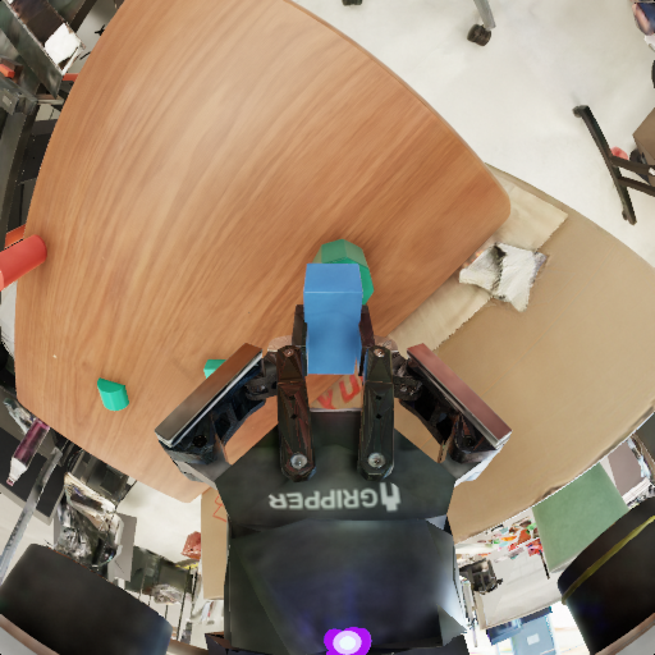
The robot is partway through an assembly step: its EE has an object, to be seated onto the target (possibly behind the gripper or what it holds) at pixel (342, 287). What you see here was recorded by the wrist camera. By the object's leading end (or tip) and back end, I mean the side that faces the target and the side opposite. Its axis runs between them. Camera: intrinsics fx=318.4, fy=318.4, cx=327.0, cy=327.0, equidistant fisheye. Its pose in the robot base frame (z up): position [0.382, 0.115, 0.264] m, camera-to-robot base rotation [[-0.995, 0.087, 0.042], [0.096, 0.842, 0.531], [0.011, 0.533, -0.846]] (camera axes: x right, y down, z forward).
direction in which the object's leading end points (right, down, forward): [0.00, -0.65, 0.76]

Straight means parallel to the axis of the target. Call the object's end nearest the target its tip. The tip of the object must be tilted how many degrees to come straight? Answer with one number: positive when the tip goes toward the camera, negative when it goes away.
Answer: -8°

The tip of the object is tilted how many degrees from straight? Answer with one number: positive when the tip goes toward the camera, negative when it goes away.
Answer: +8°
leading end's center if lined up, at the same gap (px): (343, 292)

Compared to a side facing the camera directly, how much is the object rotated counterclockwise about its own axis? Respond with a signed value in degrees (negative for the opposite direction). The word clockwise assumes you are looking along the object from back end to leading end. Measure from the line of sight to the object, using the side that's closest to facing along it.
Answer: -2

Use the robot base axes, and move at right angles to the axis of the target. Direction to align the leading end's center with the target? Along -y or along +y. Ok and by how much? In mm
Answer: -y, 8.3 mm

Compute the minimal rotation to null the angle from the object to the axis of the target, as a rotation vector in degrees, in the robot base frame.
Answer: [8, -1, 0]
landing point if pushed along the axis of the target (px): (331, 300)
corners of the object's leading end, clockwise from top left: (306, 262), (358, 263), (351, 342), (308, 341)
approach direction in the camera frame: [-0.01, -0.53, 0.85]

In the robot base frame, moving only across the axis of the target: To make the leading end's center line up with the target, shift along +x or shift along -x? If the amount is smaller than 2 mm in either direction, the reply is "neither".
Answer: -x

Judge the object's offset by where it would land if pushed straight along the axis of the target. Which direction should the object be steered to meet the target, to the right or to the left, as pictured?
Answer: It should be steered to the right.

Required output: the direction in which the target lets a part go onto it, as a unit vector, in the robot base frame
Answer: [0.00, 0.00, -1.00]
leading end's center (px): (331, 305)

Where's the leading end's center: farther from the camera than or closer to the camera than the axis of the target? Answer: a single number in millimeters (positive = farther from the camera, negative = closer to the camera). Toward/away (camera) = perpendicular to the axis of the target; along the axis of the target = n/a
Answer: 8.3

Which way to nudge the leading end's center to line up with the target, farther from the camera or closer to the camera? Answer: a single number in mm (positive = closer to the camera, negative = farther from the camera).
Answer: 8.3
